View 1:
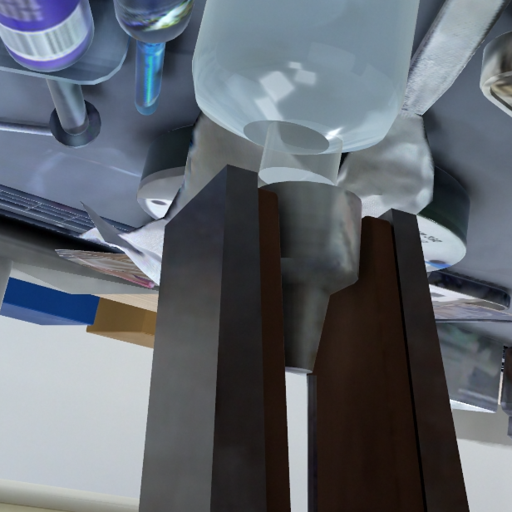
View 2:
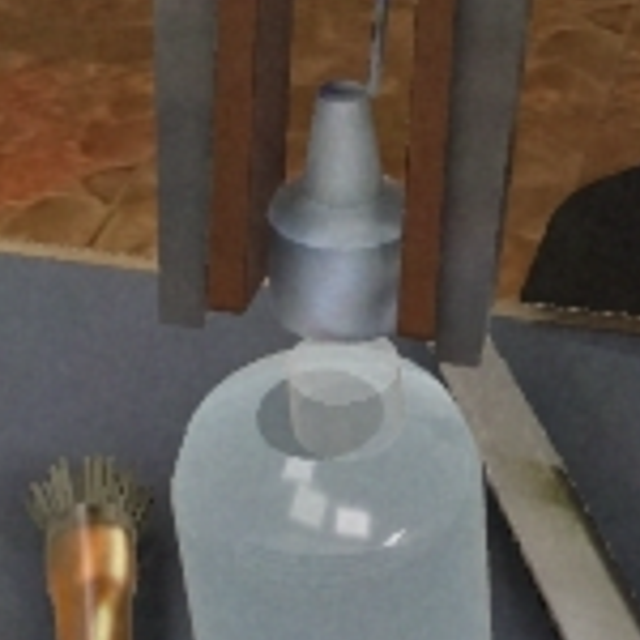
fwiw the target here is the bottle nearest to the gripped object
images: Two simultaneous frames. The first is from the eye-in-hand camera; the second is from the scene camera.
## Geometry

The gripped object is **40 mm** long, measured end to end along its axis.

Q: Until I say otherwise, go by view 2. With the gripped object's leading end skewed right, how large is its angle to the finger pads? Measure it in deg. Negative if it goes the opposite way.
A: +1
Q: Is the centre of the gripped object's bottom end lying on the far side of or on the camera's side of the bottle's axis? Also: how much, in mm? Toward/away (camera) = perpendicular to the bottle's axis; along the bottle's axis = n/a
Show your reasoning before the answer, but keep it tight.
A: View 2: leading end at [343, 298], bottle at [343, 363]
View 1: leading end at [306, 201], bottle at [296, 181]
Let g be the gap along the axis, d the offset away from view 2's camera, and s the offset to the right in view 2
s ≈ 0.5 mm
In view 2 it looks 5.3 mm out along the axis: 0.75 g + 0.66 d = 5.3
In view 1 it looks 2.1 mm out along the axis: 0.95 g - 0.29 d + 0.08 s = 2.1
Solving: g = 3.4 mm, d = 4.1 mm
So: far side, 4.1 mm
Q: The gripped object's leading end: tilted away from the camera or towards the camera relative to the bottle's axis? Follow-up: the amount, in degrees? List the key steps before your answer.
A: If it were straight, the gripped object would be seen about 51° from end-on
It's seen about 56° from end-on
Its back end leans 56 - 51 = 5° away from the camera, so its leading end points towards the camera
So: towards, 5°
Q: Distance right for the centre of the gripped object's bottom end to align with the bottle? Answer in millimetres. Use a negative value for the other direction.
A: -0.5
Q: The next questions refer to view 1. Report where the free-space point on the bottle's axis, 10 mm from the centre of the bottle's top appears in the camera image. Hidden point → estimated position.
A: [283, 259]
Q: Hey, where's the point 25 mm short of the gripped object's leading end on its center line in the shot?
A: [289, 418]
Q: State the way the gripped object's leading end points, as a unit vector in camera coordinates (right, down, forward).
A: [0.11, -0.93, 0.35]
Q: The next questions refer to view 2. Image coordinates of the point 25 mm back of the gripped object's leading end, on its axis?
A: [342, 33]
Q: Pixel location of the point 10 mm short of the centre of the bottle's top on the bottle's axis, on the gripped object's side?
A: [335, 267]
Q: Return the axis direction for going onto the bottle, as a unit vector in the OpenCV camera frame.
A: [0.08, 0.90, 0.43]
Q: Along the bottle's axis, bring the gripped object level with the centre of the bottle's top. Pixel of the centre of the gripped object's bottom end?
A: [345, 330]
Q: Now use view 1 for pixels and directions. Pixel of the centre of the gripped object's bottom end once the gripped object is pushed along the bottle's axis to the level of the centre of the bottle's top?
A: [311, 174]
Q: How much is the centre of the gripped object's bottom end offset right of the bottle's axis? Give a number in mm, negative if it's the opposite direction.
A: +1.6
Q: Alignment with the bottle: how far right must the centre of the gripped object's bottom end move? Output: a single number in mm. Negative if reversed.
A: -1.6
